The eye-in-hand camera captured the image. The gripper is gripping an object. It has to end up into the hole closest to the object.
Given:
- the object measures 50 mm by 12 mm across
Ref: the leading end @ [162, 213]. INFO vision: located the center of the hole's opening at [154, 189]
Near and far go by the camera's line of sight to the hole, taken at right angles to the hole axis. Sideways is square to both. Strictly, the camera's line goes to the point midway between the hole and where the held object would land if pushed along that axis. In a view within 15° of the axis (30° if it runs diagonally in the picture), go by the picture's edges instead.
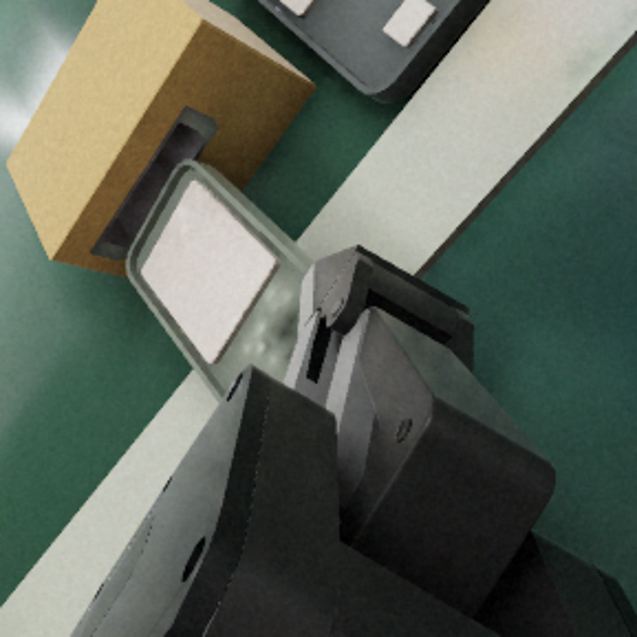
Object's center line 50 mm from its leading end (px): [235, 295]
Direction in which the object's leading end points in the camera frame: [-0.48, -0.53, 0.70]
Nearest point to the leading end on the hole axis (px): [155, 191]
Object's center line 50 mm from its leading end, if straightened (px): [225, 305]
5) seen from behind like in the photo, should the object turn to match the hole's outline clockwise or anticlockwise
clockwise
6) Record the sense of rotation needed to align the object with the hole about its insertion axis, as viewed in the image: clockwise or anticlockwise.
clockwise
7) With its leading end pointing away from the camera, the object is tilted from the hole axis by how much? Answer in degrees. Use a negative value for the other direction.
+1
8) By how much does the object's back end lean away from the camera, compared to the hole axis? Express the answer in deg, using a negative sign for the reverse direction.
-1
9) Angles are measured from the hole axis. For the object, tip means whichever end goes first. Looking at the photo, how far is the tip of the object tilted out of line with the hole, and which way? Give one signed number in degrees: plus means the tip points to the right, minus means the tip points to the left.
-5°
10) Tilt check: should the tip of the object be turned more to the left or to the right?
right
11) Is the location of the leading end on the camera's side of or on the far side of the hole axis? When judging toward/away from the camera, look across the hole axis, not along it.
Far side
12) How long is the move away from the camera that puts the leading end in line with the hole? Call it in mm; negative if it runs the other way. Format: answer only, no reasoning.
-11
